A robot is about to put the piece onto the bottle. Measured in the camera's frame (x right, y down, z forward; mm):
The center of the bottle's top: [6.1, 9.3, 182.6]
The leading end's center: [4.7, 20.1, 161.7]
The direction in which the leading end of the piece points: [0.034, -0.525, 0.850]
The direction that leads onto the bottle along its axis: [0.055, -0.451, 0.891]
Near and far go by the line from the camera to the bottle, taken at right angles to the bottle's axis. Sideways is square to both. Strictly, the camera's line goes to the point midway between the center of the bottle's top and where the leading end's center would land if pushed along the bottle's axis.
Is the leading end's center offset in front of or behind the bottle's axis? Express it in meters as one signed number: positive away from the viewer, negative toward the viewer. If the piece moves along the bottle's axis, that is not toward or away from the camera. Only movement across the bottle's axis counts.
+0.0002

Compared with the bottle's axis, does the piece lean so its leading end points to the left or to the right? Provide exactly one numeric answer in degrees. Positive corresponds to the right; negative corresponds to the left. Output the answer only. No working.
-1

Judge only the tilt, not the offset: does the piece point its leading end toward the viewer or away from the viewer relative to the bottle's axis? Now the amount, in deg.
5 degrees toward
